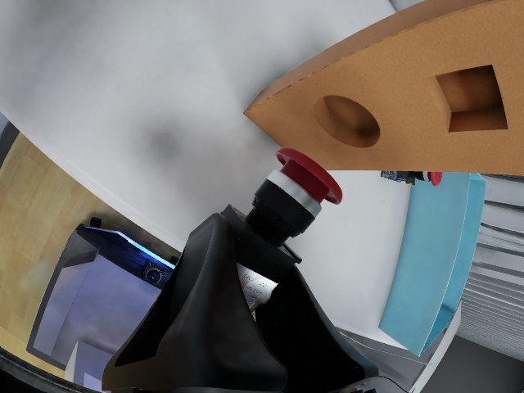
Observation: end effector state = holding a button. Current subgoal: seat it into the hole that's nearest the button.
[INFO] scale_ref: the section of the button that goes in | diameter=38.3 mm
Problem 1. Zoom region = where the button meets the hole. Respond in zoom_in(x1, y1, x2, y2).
zoom_in(140, 60, 430, 350)
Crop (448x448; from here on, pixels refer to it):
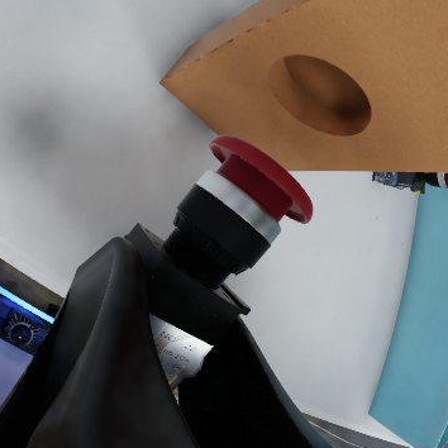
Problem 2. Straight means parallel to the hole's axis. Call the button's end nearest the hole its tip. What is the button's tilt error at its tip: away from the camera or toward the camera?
The tip is off by 10° toward the camera.
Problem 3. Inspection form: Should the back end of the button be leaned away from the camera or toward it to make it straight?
The back end should be leaned 10° toward the camera.
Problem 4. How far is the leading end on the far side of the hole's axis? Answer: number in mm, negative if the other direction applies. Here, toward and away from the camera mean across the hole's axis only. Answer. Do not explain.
-3
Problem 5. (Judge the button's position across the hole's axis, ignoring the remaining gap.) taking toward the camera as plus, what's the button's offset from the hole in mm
+3 mm
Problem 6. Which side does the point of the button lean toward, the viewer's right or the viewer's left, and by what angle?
The viewer's right, 8°
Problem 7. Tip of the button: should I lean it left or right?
Left.
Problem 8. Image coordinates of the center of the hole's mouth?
[318, 98]
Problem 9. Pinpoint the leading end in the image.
[269, 169]
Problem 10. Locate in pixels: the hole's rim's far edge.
[303, 123]
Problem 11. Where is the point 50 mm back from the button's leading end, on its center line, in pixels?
[164, 297]
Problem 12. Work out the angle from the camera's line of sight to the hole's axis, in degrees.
54 degrees
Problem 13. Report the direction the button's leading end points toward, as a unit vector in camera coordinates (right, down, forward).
[0.63, -0.77, -0.01]
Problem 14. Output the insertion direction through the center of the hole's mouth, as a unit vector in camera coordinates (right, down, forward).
[0.54, -0.82, 0.19]
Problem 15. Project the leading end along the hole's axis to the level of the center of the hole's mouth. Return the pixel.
[314, 90]
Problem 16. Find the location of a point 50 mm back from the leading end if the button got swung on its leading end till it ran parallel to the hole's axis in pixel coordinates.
[179, 314]
